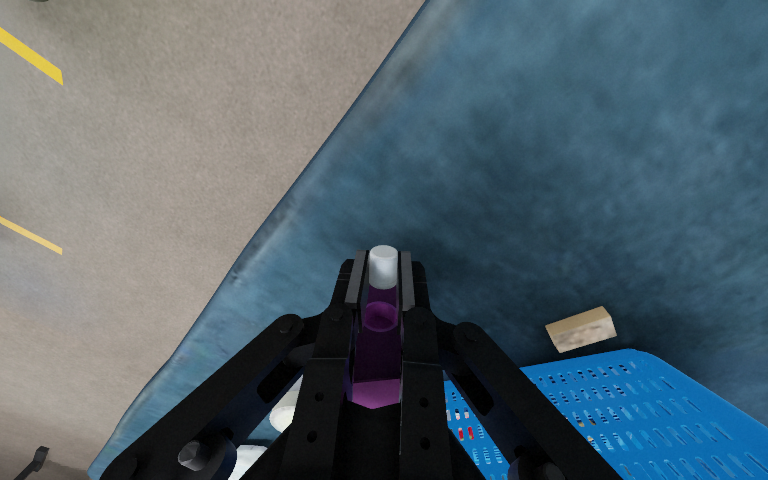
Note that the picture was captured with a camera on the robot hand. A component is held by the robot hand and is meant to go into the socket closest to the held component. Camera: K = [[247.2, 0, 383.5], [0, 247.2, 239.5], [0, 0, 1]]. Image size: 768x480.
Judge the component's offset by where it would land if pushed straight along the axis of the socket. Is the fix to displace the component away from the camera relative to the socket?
No
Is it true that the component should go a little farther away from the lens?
No
